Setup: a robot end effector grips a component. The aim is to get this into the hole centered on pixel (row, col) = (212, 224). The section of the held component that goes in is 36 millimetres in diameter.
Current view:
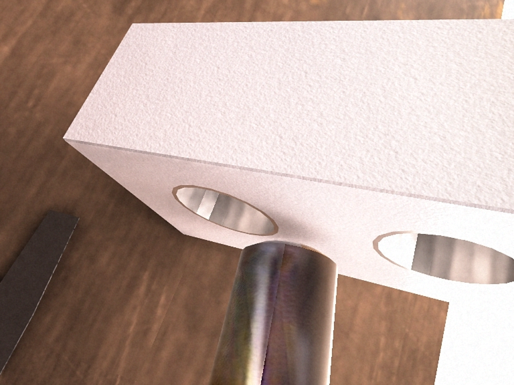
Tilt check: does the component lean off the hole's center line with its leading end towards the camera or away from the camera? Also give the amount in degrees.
away, 7°

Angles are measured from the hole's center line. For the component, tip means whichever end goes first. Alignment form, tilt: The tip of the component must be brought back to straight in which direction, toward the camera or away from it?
The tip must be brought back 7° toward the camera.

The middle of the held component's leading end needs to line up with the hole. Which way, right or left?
left

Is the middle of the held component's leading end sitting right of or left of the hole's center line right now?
right

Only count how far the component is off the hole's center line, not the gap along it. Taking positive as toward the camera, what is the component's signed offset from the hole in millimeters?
+10 mm

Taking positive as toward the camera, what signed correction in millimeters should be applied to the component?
-10 mm

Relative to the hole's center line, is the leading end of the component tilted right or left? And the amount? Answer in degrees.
left, 7°

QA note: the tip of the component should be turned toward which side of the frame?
Right

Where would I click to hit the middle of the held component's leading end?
[289, 254]

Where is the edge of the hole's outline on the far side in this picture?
[224, 226]

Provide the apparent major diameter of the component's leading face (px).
83 px

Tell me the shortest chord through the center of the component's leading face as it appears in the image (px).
28 px

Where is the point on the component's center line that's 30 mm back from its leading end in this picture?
[276, 340]

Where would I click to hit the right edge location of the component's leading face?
[330, 263]

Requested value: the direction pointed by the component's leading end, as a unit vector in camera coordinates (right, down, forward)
[0.19, -0.87, 0.46]

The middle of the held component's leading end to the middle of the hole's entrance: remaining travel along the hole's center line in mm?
9 mm

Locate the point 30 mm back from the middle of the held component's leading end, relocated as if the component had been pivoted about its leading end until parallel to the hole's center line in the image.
[263, 337]

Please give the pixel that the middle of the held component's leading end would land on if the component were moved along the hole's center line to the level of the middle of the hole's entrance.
[297, 230]
